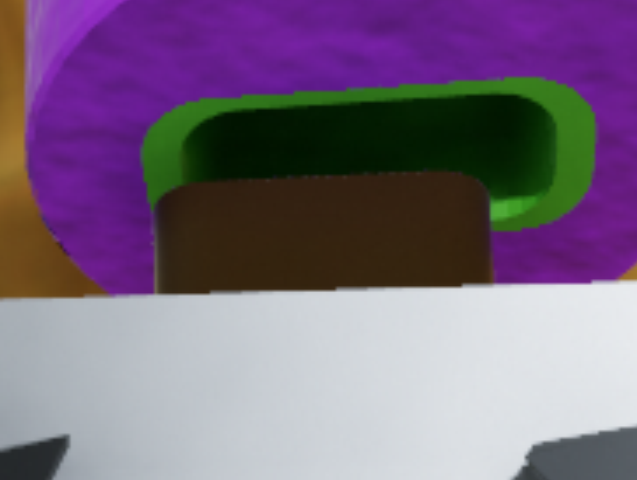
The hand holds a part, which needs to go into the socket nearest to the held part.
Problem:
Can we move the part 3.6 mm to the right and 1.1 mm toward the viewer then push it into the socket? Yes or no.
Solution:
No. Swing the part's tail end 8 degrees toward the viewer, pivoting on its leading end. Then make that move, and slide it straight in.

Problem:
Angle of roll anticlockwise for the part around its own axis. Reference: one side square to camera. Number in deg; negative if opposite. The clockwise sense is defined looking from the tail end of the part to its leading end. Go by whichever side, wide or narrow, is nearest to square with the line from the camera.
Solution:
1

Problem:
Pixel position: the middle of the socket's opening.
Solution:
(369, 166)

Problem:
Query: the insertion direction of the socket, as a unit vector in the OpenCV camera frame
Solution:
[-0.04, -0.90, 0.43]

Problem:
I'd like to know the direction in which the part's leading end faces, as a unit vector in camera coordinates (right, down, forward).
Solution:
[-0.02, -0.95, 0.30]

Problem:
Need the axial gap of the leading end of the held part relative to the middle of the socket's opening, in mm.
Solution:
3.2 mm

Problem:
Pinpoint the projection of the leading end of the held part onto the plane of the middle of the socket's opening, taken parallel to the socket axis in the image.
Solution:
(320, 180)

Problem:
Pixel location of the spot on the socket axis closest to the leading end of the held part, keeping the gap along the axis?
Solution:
(371, 202)
